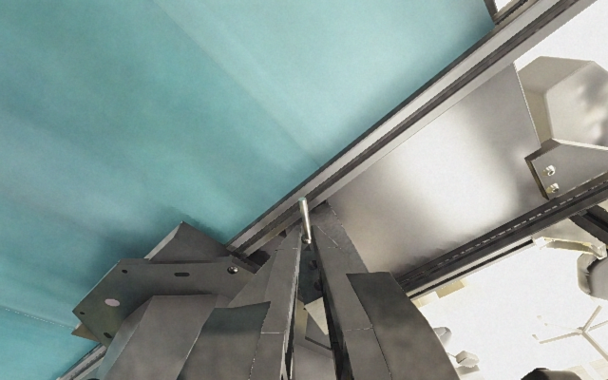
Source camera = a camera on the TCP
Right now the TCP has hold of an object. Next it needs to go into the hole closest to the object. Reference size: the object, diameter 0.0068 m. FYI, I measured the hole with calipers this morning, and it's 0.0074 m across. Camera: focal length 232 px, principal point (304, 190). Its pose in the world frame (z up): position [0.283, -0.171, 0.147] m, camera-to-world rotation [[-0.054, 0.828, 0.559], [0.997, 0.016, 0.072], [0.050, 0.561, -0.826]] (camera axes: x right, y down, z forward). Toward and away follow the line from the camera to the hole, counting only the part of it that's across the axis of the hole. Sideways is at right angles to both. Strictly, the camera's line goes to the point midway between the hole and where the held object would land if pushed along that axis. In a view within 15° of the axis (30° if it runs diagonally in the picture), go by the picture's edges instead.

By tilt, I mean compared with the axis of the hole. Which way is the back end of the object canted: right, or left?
It's canted right.
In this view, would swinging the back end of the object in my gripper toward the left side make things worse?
No
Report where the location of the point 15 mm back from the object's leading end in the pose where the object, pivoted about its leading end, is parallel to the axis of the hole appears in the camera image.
(297, 223)
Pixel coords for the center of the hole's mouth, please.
(313, 265)
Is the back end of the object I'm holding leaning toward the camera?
No.
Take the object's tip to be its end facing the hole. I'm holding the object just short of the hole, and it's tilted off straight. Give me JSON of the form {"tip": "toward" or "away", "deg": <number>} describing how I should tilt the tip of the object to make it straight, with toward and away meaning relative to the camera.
{"tip": "away", "deg": 3}
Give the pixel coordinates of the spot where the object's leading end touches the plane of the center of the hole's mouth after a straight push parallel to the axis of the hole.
(319, 262)
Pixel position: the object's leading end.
(307, 240)
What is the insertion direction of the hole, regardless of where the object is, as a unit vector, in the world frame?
[0.91, 0.42, 0.00]
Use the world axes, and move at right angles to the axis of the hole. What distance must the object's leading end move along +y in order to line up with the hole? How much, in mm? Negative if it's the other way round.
-4.0
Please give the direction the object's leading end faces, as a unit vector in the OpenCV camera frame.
[0.14, 0.89, 0.44]
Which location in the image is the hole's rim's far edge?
(311, 261)
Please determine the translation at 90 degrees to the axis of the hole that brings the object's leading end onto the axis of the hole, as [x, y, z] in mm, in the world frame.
[1.8, -4.0, 0.5]
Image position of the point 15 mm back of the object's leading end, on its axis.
(303, 219)
